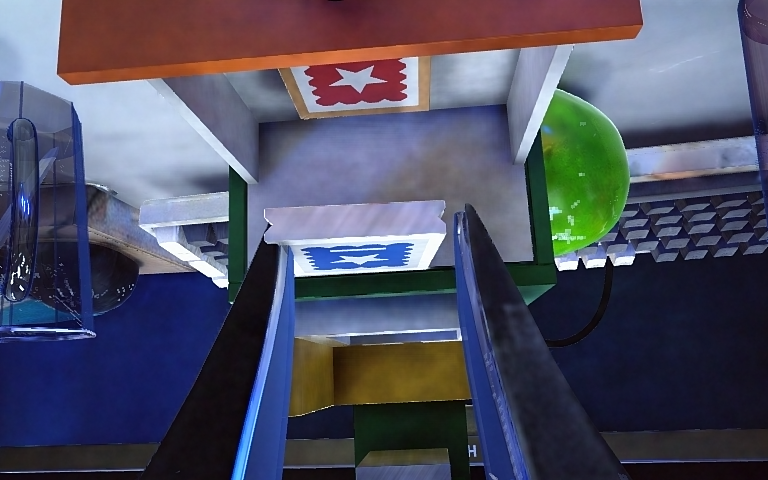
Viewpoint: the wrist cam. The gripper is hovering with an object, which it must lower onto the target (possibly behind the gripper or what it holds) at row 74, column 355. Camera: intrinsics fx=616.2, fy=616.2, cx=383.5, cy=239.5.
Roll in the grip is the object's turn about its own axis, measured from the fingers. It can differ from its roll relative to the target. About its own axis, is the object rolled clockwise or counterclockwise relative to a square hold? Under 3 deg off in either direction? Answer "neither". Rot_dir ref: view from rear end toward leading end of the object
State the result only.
neither

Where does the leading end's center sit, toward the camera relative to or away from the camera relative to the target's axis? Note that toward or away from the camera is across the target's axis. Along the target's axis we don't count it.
away

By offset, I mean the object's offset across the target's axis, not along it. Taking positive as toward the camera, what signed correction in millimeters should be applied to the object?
+4.7 mm

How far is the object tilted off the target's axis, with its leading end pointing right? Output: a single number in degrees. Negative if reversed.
0

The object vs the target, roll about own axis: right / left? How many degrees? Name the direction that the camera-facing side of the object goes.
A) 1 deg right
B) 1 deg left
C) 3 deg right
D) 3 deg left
C

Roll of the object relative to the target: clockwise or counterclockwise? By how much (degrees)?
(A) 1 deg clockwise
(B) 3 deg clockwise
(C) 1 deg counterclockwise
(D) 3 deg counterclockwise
B

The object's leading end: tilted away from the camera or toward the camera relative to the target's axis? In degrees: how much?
toward, 1 deg

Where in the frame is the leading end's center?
[357, 229]

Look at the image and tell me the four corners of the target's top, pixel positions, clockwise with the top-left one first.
[256, 24], [433, 13], [427, 111], [298, 119]

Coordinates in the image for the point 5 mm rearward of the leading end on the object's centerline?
[359, 253]

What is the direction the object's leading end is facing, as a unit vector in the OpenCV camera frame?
[-0.05, -0.98, 0.20]

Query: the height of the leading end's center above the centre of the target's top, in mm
32.2 mm

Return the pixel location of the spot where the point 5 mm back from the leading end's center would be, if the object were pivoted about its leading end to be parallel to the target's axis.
[358, 253]

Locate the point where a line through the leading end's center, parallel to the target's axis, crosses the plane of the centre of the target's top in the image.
[352, 85]
